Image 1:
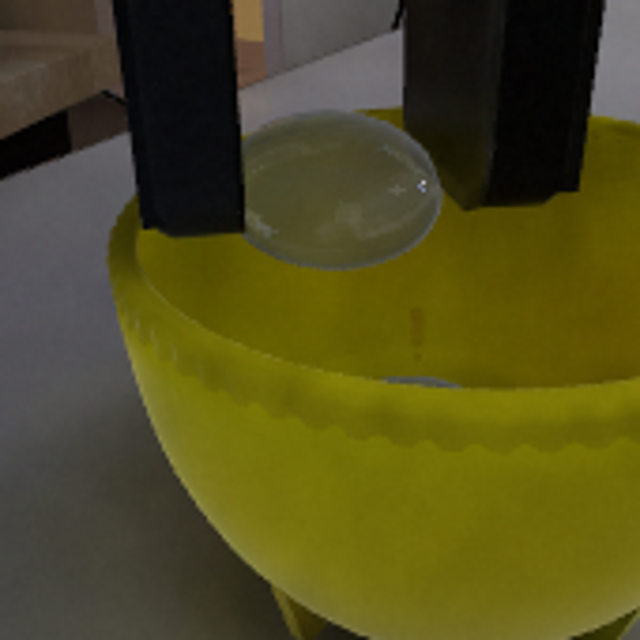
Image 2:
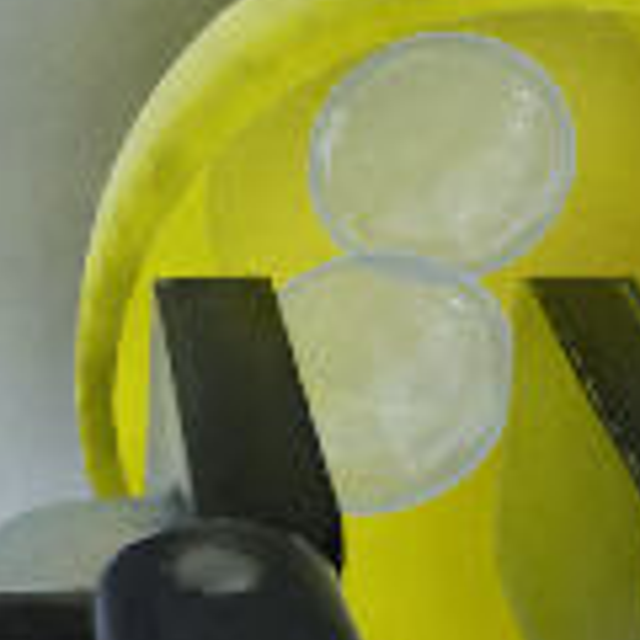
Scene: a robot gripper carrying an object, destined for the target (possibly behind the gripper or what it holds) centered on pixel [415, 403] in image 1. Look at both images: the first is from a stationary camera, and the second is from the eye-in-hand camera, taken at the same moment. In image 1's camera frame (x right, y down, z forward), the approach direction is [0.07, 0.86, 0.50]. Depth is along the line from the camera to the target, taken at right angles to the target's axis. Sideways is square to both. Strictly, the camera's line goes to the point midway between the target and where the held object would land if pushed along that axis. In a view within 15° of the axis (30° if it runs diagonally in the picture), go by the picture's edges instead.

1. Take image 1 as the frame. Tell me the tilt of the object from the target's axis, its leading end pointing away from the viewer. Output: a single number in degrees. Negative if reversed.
10

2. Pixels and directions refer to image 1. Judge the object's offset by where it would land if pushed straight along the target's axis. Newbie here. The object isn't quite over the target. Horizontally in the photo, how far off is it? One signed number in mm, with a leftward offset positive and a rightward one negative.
+8.4 mm

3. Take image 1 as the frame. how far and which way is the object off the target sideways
8.4 mm left

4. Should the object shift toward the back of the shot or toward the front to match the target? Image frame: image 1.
Toward the back

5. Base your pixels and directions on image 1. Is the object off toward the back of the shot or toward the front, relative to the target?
Toward the front
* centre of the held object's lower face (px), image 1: [327, 212]
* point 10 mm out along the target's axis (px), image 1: [417, 324]
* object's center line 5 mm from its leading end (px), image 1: [329, 161]
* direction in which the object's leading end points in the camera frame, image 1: [0.02, 0.76, 0.64]
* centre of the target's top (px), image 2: [451, 186]
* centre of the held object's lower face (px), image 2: [365, 361]
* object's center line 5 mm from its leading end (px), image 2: [376, 408]
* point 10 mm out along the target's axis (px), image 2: [472, 243]
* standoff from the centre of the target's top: 24.0 mm
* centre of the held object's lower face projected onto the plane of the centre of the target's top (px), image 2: [326, 214]
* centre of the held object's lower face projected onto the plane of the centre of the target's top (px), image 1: [334, 425]

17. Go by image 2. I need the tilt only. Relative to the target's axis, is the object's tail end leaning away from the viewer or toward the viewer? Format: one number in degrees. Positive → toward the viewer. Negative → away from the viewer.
-10

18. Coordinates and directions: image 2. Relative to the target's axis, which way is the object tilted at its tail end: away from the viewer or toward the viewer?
away
